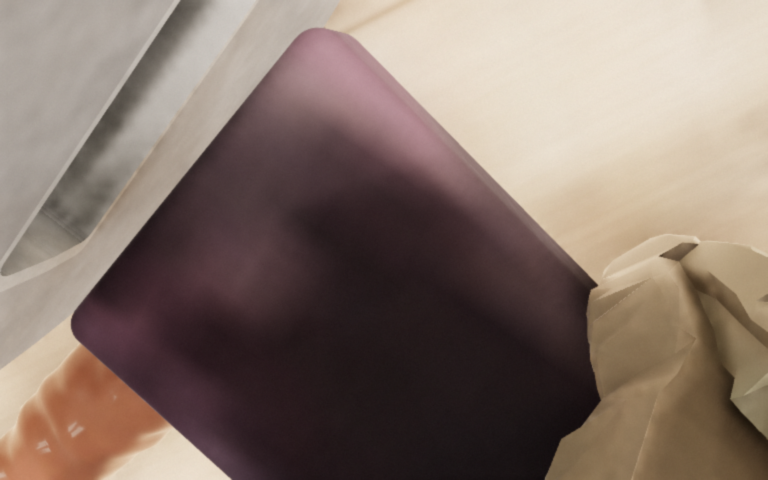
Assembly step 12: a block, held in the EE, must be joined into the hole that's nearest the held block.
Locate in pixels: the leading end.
(199, 177)
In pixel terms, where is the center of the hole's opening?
(150, 104)
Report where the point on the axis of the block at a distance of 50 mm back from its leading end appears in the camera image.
(428, 396)
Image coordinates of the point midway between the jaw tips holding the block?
(500, 447)
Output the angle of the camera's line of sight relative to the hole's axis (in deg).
70°
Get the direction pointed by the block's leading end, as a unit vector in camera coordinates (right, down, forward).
[-0.71, -0.70, -0.08]
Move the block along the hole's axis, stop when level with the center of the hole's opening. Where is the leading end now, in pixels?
(139, 129)
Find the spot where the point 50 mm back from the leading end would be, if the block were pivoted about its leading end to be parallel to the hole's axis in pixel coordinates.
(444, 374)
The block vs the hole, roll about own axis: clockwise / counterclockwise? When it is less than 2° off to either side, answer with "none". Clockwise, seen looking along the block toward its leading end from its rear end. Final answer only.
counterclockwise
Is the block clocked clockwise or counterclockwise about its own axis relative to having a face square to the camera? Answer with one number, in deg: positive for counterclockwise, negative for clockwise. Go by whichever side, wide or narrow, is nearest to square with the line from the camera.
28
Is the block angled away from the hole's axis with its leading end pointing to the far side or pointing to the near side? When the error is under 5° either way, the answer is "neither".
neither
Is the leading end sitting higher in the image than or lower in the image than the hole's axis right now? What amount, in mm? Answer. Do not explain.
lower, 3.9 mm
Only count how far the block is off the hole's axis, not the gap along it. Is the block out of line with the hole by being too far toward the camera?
No
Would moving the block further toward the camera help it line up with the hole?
Yes
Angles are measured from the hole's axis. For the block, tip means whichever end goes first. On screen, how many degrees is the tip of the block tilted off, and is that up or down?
5°, up
